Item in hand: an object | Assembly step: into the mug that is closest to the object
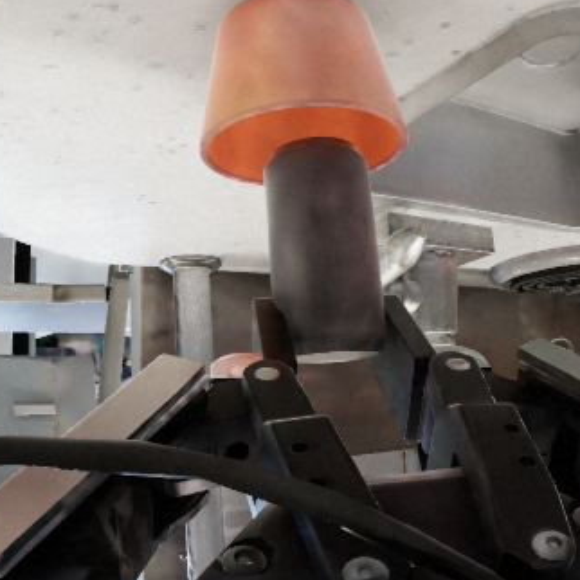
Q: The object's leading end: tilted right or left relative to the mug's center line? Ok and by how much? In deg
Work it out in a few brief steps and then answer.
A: Leading end at (314,155)
50 mm back along its center line: (331,339)
If it were straight, that would be at (327,339)
The difference has a component of 3.1 px right
At about 3.96 px/mm, that's 3.1 / 3.96 = 0.8 mm
Its back end leans asin(0.8 / 50) = 1° that way, so its leading end points left
So: 1° left

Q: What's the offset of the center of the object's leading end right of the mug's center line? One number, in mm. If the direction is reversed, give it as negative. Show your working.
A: Leading end at (314,155), mug at (304,151)
Gap along the axis ≈ 1.4 mm
Pushed straight in, it lands at (313,150)
Its miss has a component of 9.1 px right
Scale that way ≈ 3.67 px/mm
Offset = 9.1 / 3.67 = 2.5 mm
So: 2.5

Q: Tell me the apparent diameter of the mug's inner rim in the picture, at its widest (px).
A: 193

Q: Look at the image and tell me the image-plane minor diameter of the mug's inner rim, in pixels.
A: 77

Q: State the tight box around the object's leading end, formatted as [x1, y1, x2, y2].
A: [268, 135, 359, 173]

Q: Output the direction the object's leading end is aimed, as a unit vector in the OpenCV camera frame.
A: [-0.05, -0.97, 0.24]

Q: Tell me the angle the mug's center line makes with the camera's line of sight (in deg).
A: 67

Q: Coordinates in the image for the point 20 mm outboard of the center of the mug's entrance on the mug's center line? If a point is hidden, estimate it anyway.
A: (310,221)

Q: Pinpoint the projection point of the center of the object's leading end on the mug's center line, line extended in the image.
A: (305,156)
